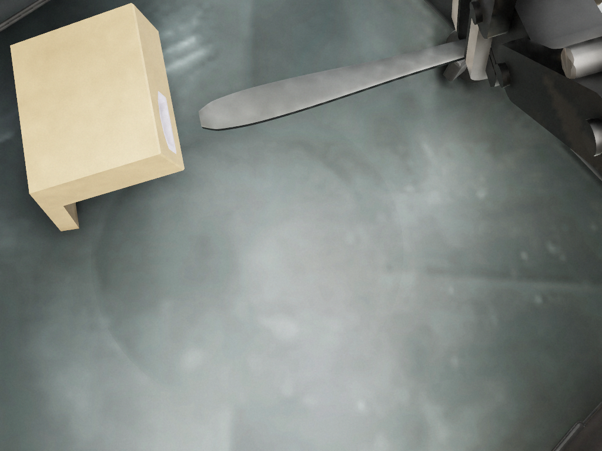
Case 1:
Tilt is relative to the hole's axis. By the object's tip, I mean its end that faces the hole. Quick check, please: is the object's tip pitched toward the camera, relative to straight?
Yes
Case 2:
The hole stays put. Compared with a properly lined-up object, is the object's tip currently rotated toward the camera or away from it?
The tip is rotated 4° toward the camera.
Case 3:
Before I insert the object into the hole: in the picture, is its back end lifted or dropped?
Dropped
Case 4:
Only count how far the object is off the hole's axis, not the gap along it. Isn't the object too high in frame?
No
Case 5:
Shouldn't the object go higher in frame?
Yes
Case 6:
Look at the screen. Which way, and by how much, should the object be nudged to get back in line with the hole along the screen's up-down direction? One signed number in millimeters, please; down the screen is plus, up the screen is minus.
-2 mm
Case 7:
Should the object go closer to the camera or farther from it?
Closer
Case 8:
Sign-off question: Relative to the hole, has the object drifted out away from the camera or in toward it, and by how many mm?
Out away from the camera, 4 mm
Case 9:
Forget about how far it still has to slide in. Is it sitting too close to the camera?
No
